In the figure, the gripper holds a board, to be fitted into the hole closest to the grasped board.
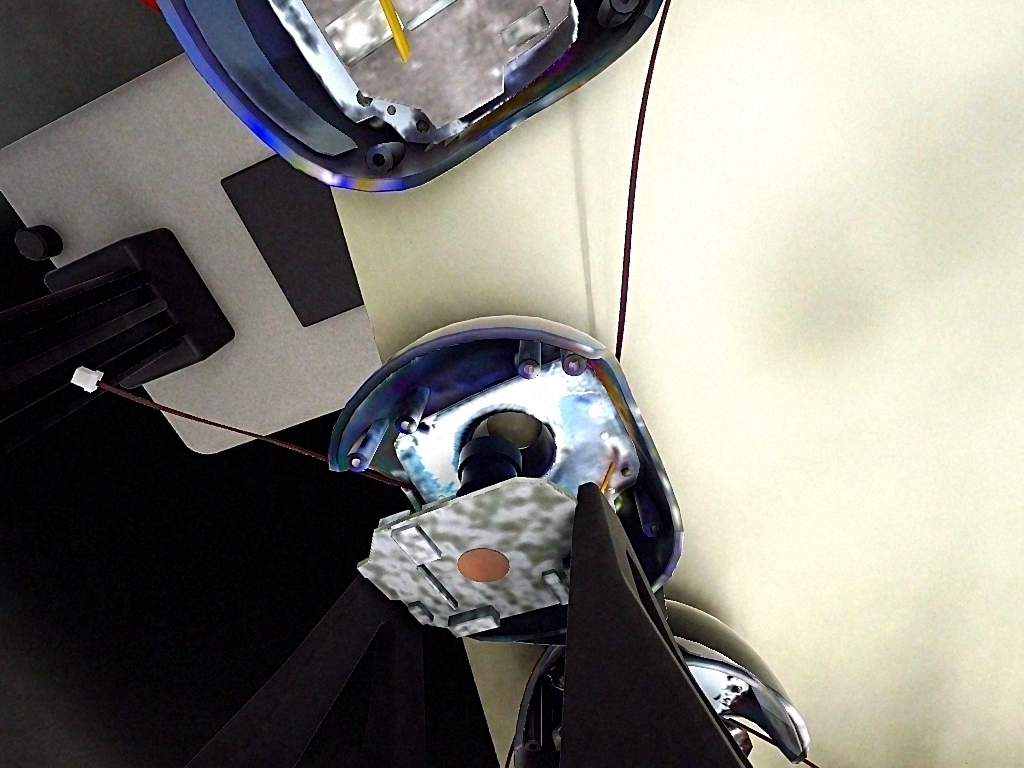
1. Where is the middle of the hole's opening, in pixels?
(512, 451)
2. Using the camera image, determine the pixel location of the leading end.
(491, 458)
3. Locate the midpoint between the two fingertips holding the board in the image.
(491, 534)
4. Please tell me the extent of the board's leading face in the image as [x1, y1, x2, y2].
[460, 434, 521, 480]
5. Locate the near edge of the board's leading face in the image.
(493, 434)
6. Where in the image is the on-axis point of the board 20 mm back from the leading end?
(486, 517)
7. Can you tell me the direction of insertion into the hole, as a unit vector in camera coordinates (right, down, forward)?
[0.05, -0.42, 0.90]
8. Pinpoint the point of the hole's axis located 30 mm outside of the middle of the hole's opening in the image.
(505, 524)
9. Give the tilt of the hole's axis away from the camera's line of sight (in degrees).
32
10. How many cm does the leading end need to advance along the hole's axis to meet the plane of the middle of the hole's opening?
0.52 cm
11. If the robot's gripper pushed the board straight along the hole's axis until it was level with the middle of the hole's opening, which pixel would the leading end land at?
(492, 447)
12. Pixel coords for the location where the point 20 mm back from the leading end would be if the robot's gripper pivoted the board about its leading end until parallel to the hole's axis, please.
(484, 505)
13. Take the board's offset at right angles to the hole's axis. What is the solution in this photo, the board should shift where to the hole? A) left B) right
B
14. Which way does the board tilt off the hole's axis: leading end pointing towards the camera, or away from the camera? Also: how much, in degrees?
10° towards
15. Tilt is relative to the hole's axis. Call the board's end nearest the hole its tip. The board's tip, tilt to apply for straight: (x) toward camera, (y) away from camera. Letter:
y
